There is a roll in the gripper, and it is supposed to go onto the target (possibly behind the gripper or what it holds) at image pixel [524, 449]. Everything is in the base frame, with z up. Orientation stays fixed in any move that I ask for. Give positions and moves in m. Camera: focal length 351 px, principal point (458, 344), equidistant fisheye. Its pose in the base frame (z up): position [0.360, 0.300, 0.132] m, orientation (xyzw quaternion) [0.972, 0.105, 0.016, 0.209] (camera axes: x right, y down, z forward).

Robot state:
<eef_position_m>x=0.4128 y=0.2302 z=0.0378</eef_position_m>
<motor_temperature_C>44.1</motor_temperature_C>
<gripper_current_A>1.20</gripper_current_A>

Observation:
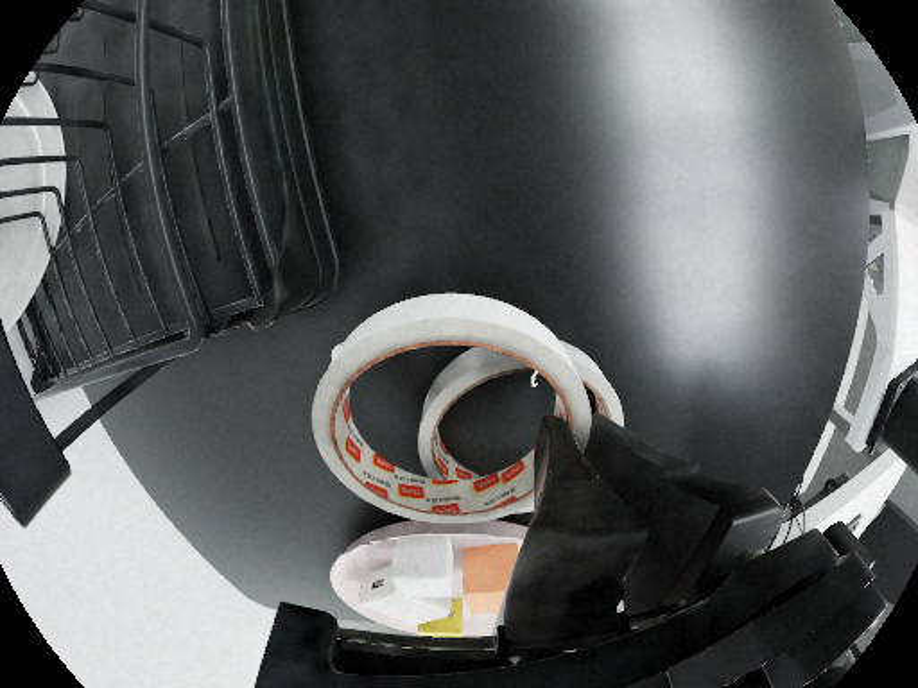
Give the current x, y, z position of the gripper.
x=0.4128 y=0.2302 z=0.0378
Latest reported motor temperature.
44.1 C
